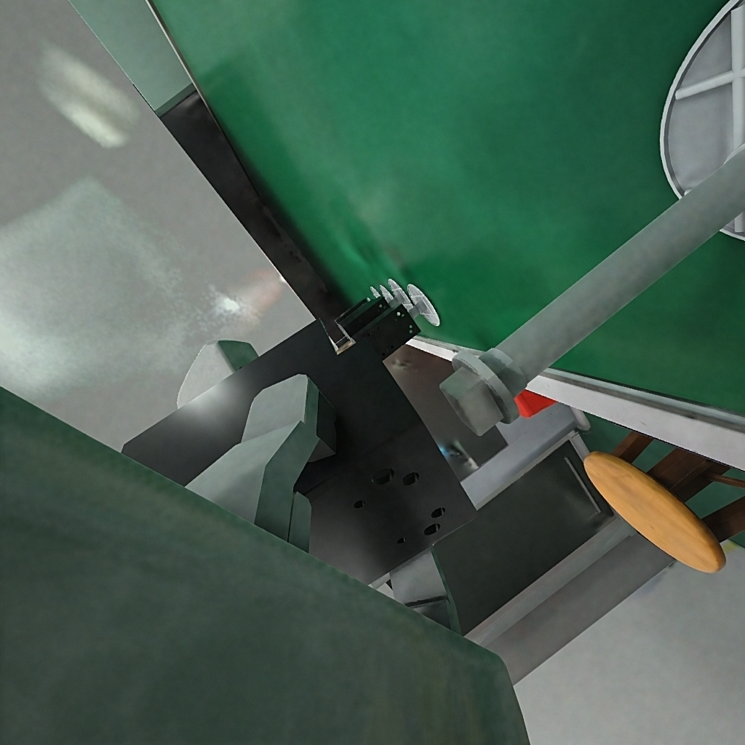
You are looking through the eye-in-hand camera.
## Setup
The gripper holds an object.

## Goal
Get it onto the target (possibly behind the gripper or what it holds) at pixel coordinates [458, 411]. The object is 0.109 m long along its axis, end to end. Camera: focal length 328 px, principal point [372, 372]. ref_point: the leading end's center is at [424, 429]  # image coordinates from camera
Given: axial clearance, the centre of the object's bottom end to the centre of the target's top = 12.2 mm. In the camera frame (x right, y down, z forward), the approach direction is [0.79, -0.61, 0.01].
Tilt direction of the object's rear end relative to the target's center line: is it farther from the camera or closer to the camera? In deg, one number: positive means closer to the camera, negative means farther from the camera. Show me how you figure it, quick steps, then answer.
If it were straight, the object would be seen about 88° from end-on
It's seen about 89° from end-on
Its rear end leans 89 - 88 = 1° farther from the camera, so its leading end points closer to the camera
Answer: -1
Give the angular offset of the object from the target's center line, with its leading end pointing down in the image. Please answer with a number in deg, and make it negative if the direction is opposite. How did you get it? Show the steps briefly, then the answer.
Leading end at [424, 429]
30 mm back along its center line: [351, 475]
If it were straight, that would be at [355, 482]
The difference has a component of 7.8 px up in the image
At about 2.98 px/mm, that's 7.8 / 2.98 = 2.6 mm
Its rear end leans asin(2.6 / 30) = 5° that way, so its leading end points down in the image
Answer: +5
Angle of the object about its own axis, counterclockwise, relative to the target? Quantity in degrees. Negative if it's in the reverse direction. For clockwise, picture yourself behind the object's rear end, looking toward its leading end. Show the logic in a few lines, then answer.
Across its leading end, its midline runs from [400, 393] to [456, 477]
Matched to the target, that would run from [405, 400] to [452, 469]
So it's rolled about 12° clockwise
Answer: -12
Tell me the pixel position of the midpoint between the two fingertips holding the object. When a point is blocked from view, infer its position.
[358, 459]
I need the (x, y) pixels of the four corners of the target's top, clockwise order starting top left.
[436, 383], [456, 400], [480, 439], [460, 420]
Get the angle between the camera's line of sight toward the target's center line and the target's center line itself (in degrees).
82
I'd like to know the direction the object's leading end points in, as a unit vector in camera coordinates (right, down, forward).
[0.84, -0.54, -0.02]
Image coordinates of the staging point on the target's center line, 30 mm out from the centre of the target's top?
[386, 466]
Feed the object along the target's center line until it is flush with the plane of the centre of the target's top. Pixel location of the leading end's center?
[453, 407]
